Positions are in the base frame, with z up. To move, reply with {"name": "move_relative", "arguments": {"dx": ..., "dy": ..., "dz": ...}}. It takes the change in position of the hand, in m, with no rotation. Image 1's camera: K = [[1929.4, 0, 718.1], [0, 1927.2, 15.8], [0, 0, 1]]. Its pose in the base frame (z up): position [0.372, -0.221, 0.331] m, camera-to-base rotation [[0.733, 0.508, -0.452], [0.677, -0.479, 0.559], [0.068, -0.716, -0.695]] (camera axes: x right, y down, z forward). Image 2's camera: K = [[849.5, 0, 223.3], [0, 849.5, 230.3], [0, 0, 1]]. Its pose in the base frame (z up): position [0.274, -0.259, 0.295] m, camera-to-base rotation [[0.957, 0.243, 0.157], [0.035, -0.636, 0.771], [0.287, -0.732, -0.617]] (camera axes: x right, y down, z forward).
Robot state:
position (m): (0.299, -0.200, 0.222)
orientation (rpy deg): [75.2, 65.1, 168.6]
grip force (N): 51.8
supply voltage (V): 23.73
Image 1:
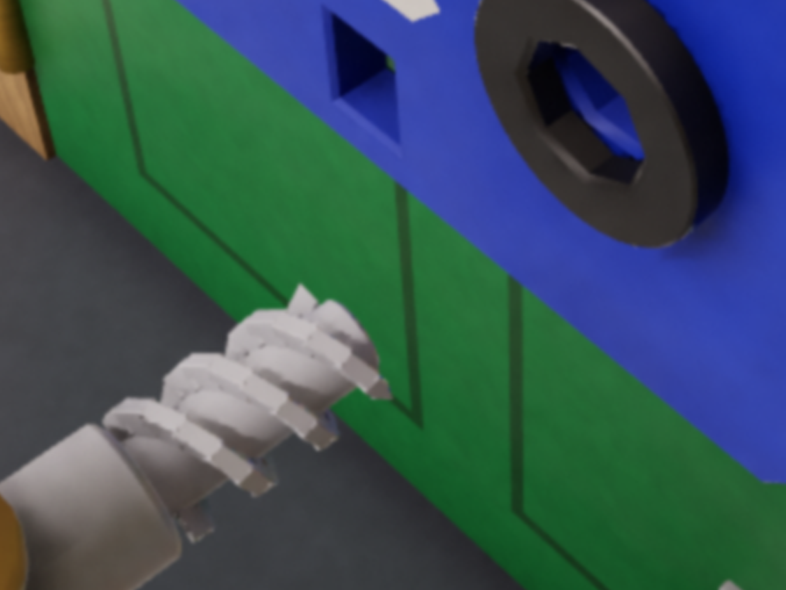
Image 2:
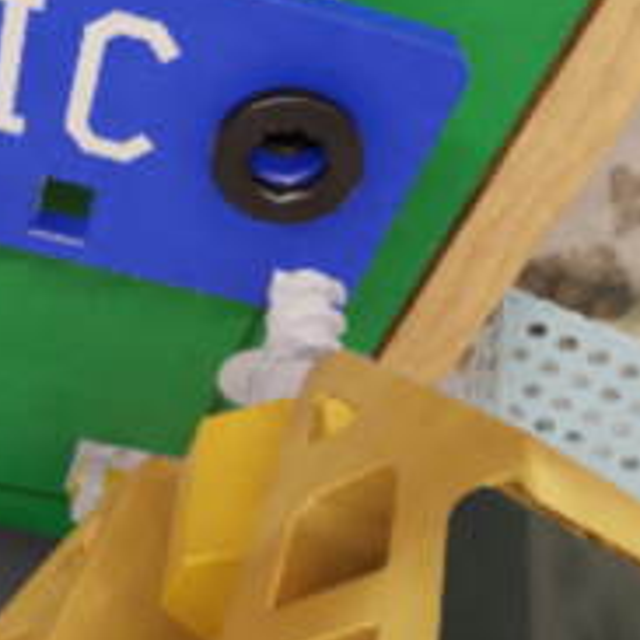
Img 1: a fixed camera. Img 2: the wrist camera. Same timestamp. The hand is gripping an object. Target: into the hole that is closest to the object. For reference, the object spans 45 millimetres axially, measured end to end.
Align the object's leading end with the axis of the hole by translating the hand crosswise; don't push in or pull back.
{"name": "move_relative", "arguments": {"dx": -0.003, "dy": 0.000, "dz": 0.002}}
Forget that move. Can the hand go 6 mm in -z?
{"name": "move_relative", "arguments": {"dx": 0.000, "dy": 0.000, "dz": -0.006}}
